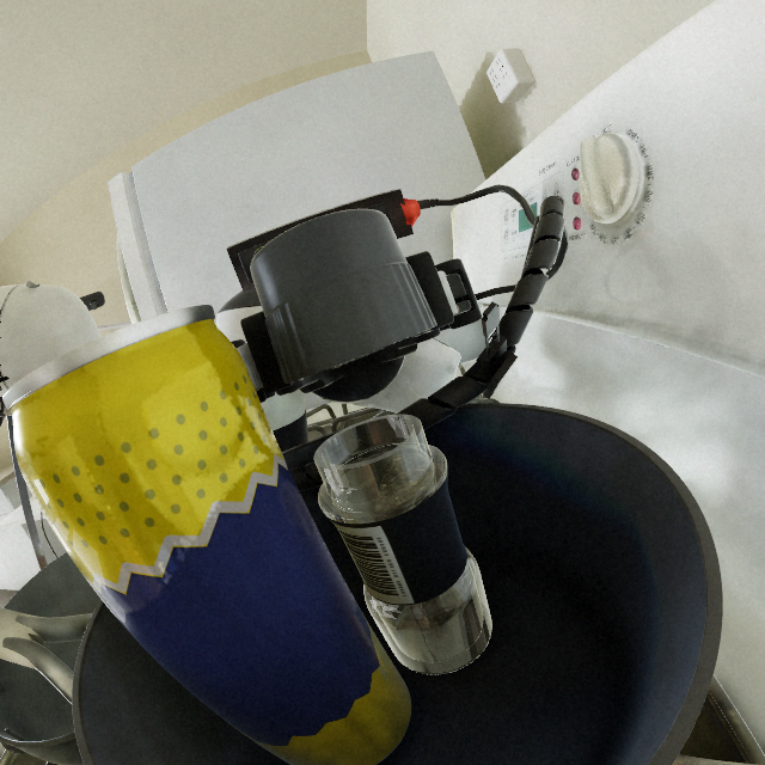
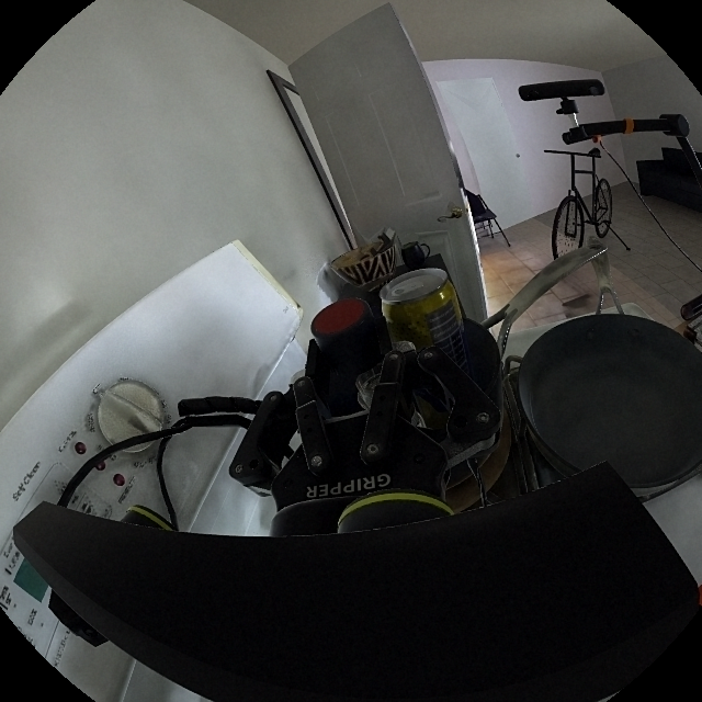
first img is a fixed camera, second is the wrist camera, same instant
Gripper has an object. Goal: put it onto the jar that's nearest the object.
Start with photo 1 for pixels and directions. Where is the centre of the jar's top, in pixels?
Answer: (366, 438)
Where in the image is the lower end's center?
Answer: (360, 354)
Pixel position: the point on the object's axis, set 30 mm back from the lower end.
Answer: (322, 253)
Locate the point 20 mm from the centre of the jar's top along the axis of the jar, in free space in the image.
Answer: (344, 375)
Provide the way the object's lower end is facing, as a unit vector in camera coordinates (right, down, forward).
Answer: [0.36, 0.93, 0.11]
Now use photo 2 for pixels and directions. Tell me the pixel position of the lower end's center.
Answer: (356, 353)
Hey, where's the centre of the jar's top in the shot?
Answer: (376, 376)
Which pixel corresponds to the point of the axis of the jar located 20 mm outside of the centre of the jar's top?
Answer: (366, 355)
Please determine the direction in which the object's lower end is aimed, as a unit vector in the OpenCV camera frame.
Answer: [0.35, 0.71, 0.61]
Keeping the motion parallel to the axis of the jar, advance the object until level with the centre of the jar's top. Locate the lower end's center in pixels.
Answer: (368, 378)
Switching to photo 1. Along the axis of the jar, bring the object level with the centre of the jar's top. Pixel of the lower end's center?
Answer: (387, 432)
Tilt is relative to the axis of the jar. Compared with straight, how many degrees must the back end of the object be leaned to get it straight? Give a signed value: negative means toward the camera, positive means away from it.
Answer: -8°
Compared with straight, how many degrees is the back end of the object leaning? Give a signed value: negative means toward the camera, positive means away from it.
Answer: +8°
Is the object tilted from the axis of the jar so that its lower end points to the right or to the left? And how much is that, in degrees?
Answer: right, 3°
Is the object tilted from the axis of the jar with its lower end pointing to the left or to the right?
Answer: right
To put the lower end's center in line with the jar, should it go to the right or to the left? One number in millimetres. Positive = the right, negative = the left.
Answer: -6.2
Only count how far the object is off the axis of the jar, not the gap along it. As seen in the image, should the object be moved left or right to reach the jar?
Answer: Left
